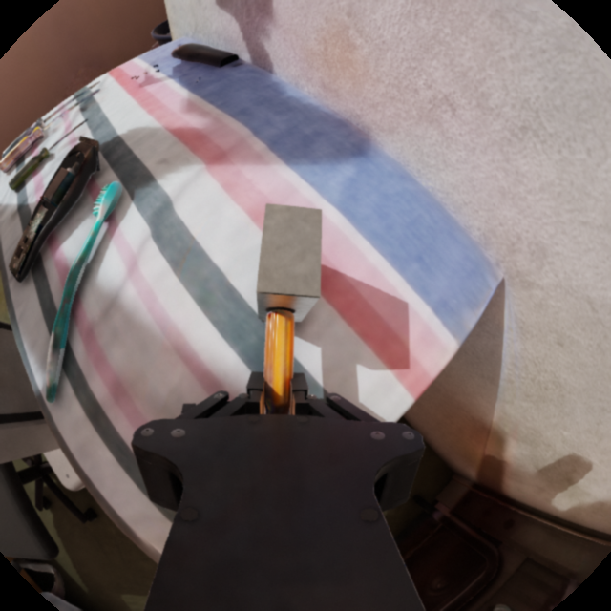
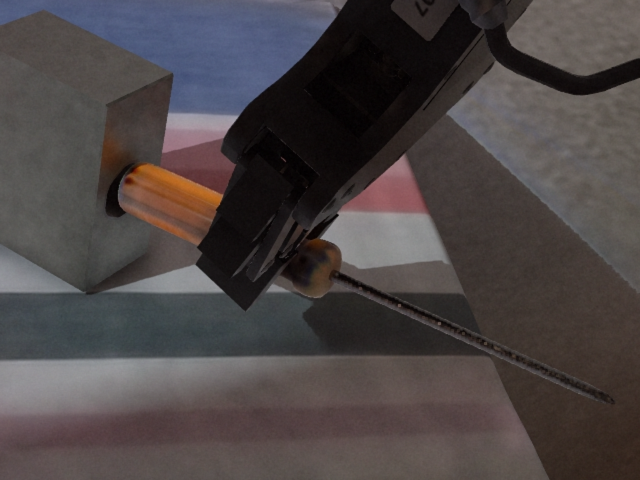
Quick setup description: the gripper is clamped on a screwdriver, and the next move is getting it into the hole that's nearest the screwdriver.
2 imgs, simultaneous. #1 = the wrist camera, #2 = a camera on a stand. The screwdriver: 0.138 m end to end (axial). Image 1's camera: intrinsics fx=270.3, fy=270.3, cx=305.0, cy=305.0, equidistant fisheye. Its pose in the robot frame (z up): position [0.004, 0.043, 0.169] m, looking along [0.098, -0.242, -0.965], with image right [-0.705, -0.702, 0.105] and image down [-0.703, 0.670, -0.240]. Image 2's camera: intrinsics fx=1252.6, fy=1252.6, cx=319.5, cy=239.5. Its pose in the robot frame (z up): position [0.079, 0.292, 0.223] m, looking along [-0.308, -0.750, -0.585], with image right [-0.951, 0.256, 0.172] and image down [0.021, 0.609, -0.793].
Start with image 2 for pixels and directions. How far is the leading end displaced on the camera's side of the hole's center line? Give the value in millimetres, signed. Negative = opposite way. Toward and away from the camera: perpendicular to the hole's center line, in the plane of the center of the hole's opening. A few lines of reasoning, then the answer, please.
Image 2: leading end at (128, 183), hole at (125, 190)
Image 1: leading end at (280, 311), hole at (280, 310)
Let g be the gap along the axis, d the offset away from image 2's camera, and s the offset downward in image 2
s ≈ -2.2 mm
In image 2 it looks -0.1 mm out along the axis: 0.88 g + 0.48 d = -0.1
In image 1 it looks 0.1 mm across the axis (right is positive): 0.76 d - 0.65 s = 0.1
Solving: g = 0.8 mm, d = -1.8 mm
So: 1.8

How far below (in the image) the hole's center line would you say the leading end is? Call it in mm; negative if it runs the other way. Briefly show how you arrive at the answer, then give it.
Leading end at (128, 183), hole at (125, 190)
Gap along the axis ≈ 0.9 mm
Pushed straight in, it lands at (126, 181)
Its miss has a component of 8.2 px up in the image
Scale that way ≈ 3.75 px/mm
Offset = 8.2 / 3.75 = 2.2 mm
So: -2.2

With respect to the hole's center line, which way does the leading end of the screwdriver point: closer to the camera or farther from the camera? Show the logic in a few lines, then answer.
If it were straight, the screwdriver would be seen about 61° from end-on
It's seen about 59° from end-on
Its tail end leans 61 - 59 = 2° closer to the camera, so its leading end points farther from the camera
So: Farther

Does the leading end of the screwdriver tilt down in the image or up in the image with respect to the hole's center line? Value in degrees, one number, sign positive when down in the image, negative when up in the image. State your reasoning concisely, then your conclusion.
Leading end at (128, 183)
50 mm back along its center line: (287, 254)
If it were straight, that would be at (283, 266)
The difference has a component of 11.8 px up in the image
At about 3.98 px/mm, that's 11.8 / 3.98 = 3.0 mm
Its tail end leans asin(3.0 / 50) = 3° that way, so its leading end points down in the image
So: 3

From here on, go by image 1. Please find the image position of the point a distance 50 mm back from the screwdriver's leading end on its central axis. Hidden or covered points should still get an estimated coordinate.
(277, 409)

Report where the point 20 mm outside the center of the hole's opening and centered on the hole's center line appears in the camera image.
(278, 348)

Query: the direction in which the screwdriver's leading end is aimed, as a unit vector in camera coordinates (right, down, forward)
[0.02, -0.95, 0.31]

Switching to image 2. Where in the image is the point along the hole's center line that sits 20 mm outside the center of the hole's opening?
(184, 222)

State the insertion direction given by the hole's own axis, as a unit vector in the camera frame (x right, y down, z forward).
[-0.83, -0.43, 0.34]

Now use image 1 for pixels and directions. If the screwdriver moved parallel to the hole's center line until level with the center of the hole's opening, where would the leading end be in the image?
(280, 309)
